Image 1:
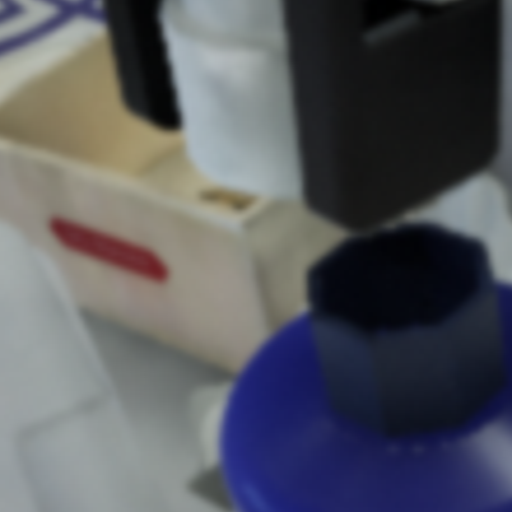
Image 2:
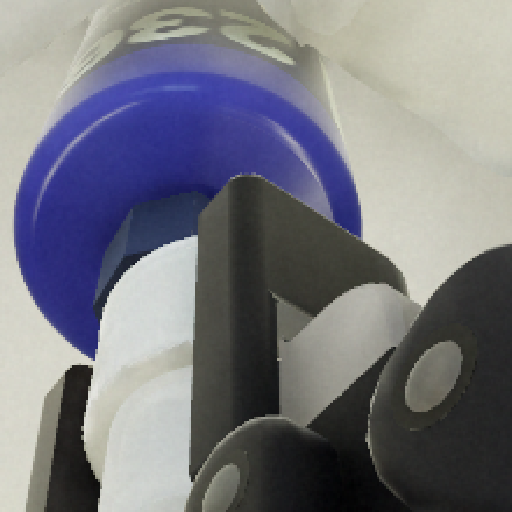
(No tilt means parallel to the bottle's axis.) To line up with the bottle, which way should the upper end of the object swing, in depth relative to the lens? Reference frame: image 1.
Away from the lens
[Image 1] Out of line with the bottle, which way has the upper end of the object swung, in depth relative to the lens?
Toward the lens
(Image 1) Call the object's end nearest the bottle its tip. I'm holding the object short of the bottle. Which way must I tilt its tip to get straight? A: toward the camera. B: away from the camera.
A
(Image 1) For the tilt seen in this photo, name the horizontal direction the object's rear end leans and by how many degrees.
Right, 4°
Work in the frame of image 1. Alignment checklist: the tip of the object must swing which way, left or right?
right
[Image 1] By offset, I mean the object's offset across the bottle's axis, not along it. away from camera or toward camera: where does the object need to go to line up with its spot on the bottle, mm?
toward camera, 8.1 mm
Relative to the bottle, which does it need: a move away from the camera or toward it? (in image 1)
toward
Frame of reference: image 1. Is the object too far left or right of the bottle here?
left
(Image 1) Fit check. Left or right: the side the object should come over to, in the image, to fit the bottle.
Right
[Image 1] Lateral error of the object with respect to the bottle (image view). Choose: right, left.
Left
